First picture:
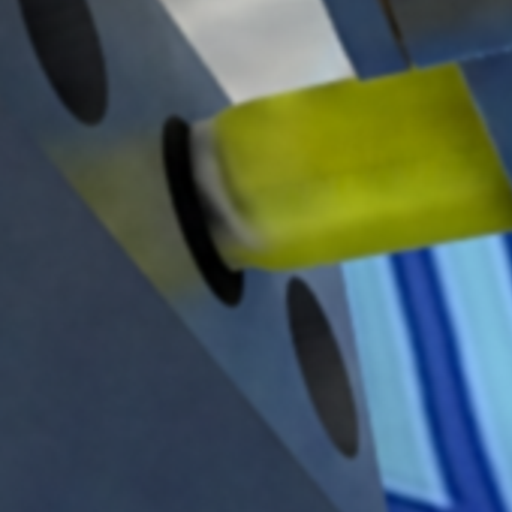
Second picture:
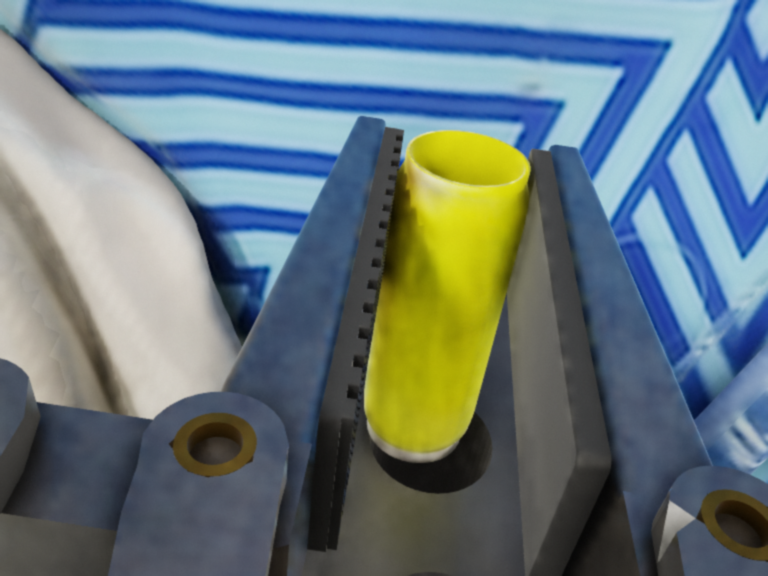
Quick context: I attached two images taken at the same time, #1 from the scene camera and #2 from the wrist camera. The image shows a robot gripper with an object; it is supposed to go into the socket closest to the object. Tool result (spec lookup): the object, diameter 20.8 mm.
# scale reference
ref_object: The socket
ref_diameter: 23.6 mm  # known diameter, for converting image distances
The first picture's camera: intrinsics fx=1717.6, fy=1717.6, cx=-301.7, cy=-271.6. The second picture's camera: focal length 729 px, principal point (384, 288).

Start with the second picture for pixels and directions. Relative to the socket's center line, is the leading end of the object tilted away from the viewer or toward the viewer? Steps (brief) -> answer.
Leading end at (413, 425)
50 mm back along its center line: (459, 200)
If it were straight, that would be at (457, 213)
The difference has a component of 13.9 px away from the viewer
At about 3.72 px/mm, that's 13.9 / 3.72 = 3.7 mm
Its back end leans asin(3.7 / 50) = 4° that way, so its leading end points toward the viewer
So: Toward
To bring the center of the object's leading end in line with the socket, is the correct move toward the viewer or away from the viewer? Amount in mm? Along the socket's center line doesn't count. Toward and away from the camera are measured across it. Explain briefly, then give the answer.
The second picture: leading end at (413, 425), socket at (431, 439)
The first picture: leading end at (214, 195), socket at (203, 209)
Let g be the gap along the axis, d the offset away from the second picture's camera, and s the offset to the right in the second picture
s ≈ -3.8 mm
In the second picture it looks 1.8 mm out along the axis: 0.62 g + 0.78 d + 0.02 s = 1.8
In the first picture it looks 1.9 mm out along the axis: 0.96 g + 0.19 d - 0.2 s = 1.9
Solving: g = 0.8 mm, d = 1.7 mm
So: Toward, 1.7 mm
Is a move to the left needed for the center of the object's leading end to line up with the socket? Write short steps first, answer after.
Leading end at (413, 425), socket at (431, 439)
Gap along the axis ≈ 0.8 mm
Pushed straight in, it lands at (413, 428)
Its miss has a component of 19.9 px to the left
Scale that way ≈ 5.23 px/mm
Offset = 19.9 / 5.23 = 3.8 mm
So: No
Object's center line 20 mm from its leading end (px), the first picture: (377, 162)
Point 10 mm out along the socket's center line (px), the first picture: (281, 189)
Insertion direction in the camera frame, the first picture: [-0.82, 0.37, 0.44]
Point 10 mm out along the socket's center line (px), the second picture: (439, 405)
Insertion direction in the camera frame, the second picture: [-0.10, 0.75, 0.65]
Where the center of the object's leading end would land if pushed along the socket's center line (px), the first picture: (208, 196)
